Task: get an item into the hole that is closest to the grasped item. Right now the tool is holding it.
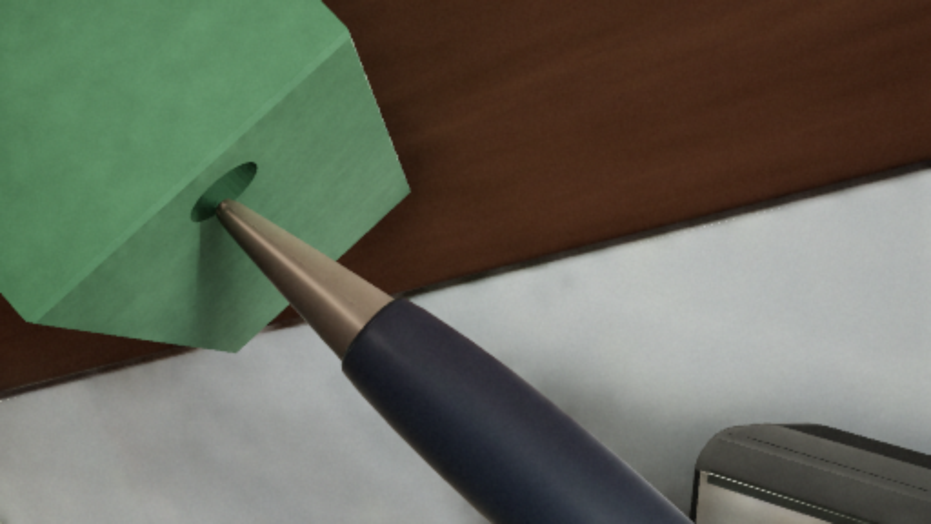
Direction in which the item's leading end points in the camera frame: [-0.76, -0.64, 0.13]
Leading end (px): (219, 204)
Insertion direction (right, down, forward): [-0.69, -0.72, 0.11]
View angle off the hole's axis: 72.0°
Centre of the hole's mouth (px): (224, 192)
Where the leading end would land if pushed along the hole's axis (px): (212, 196)
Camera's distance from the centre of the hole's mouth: 8.9 cm
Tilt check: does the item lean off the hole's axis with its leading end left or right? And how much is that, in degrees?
Left, 5.8°
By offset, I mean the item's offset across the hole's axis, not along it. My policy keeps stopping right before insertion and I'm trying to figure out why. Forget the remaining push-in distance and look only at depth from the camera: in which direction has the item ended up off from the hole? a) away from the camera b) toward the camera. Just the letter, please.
b
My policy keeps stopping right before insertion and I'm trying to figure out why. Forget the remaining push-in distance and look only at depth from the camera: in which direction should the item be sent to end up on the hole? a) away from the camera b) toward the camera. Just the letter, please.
a
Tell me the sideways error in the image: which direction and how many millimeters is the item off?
Left, 1 mm
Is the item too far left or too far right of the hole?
left
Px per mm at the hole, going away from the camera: 3.7
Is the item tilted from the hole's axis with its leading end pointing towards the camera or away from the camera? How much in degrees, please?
Away, 2.0°
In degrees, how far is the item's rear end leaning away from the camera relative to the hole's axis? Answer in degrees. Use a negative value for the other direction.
-2.0
